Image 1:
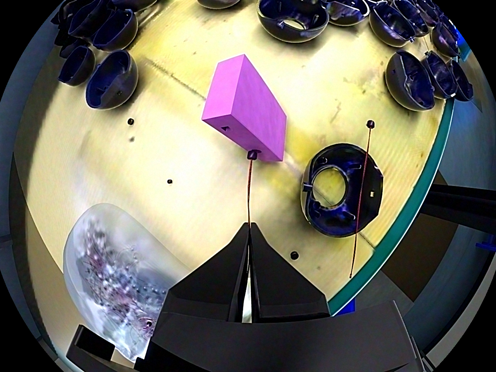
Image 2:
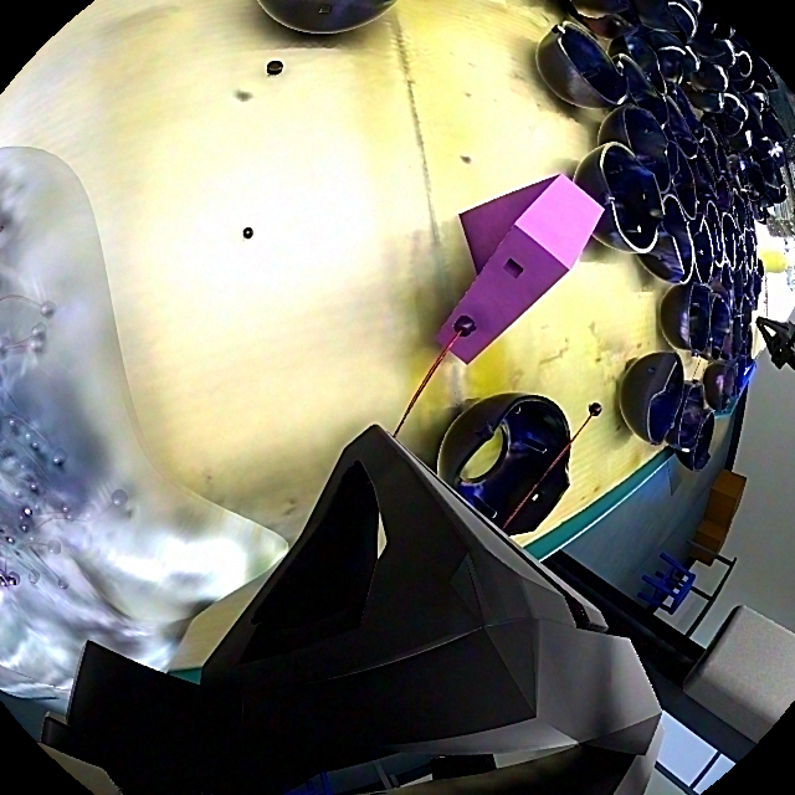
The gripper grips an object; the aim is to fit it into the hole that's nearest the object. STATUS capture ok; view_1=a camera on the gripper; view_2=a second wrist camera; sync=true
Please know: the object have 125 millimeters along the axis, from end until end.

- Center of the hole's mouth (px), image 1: (256, 151)
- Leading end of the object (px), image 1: (252, 151)
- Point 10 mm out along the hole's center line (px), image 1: (254, 166)
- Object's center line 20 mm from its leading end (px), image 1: (249, 183)
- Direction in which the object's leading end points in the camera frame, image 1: [0.08, -0.99, 0.13]
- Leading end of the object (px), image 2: (467, 320)
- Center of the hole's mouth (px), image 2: (466, 324)
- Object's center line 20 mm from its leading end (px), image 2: (435, 365)
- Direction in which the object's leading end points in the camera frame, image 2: [0.56, -0.77, 0.29]
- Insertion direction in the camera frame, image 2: [0.60, -0.74, 0.31]
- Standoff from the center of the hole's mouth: 2 mm
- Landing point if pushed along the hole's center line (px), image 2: (469, 317)
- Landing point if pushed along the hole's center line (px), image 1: (252, 149)

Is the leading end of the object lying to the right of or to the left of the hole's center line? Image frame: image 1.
Left

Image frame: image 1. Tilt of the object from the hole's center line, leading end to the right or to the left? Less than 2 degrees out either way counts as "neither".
Left

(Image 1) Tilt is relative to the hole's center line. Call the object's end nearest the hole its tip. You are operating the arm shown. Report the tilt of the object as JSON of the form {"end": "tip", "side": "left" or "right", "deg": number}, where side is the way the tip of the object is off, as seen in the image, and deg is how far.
{"end": "tip", "side": "left", "deg": 3}

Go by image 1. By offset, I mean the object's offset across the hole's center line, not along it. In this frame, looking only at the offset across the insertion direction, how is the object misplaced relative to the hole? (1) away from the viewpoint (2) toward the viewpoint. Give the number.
2

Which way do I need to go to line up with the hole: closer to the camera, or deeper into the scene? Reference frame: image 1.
Deeper into the scene.
